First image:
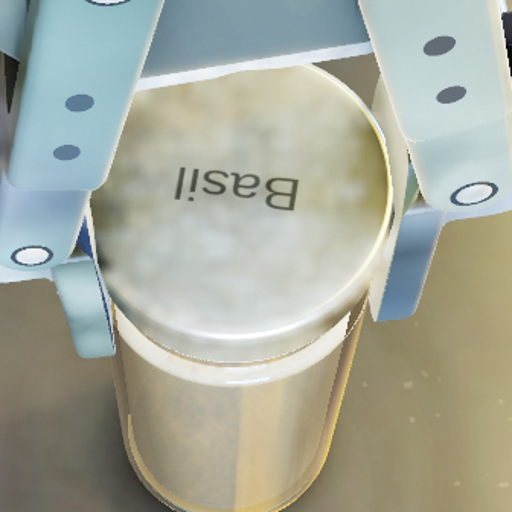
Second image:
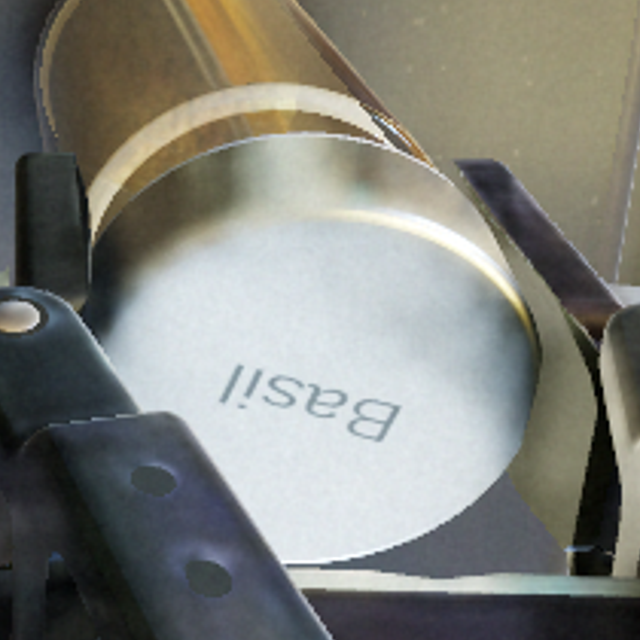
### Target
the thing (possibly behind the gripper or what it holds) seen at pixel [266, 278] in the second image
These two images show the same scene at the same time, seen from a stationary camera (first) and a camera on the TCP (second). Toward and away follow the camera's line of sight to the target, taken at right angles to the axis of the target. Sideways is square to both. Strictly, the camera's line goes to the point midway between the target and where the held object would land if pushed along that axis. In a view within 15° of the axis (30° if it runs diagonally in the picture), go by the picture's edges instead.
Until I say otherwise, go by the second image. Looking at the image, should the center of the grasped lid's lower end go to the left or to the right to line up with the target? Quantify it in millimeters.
0.3 mm left

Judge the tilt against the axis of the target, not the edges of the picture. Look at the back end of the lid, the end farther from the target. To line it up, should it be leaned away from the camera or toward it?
Toward it

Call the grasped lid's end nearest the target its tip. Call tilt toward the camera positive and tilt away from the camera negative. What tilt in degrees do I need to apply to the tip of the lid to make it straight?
-8.0°

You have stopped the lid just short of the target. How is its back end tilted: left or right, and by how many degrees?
Left, 6.4°

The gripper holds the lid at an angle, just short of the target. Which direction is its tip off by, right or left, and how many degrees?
Right, 6.4 degrees

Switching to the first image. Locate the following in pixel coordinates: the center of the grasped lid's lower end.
(235, 224)

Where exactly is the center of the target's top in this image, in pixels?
(232, 256)

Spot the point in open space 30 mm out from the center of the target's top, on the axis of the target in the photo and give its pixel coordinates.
(237, 145)

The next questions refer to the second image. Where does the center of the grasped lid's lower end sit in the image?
(285, 313)

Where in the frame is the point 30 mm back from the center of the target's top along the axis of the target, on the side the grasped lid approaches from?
(334, 427)

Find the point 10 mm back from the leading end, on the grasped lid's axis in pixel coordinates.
(302, 376)

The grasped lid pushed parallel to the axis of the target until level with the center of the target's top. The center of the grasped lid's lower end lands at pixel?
(268, 275)

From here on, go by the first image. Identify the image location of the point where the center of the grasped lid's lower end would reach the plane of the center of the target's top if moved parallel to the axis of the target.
(233, 254)

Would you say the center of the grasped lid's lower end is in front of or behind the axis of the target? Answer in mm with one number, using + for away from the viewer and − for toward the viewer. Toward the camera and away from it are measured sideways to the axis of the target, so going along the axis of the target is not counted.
0.4

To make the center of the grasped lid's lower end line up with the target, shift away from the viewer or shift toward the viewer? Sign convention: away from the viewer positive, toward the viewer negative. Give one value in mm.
-0.4
